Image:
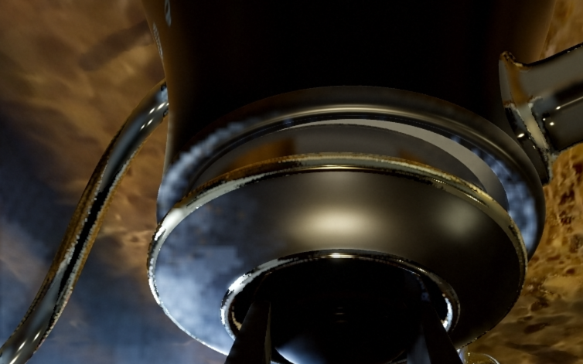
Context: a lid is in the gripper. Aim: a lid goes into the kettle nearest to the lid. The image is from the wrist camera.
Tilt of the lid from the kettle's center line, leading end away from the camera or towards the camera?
Away

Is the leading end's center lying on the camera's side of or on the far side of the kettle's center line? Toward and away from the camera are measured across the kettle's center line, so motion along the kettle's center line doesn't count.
Camera's side

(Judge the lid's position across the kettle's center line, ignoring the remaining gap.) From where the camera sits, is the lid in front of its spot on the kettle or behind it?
in front
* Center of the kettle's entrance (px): [355, 249]
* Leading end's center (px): [342, 238]
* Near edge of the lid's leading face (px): [340, 120]
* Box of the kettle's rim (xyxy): [172, 116, 531, 331]
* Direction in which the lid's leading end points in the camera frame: [-0.05, -0.79, 0.61]
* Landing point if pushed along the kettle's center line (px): [342, 233]
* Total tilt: 1.7°
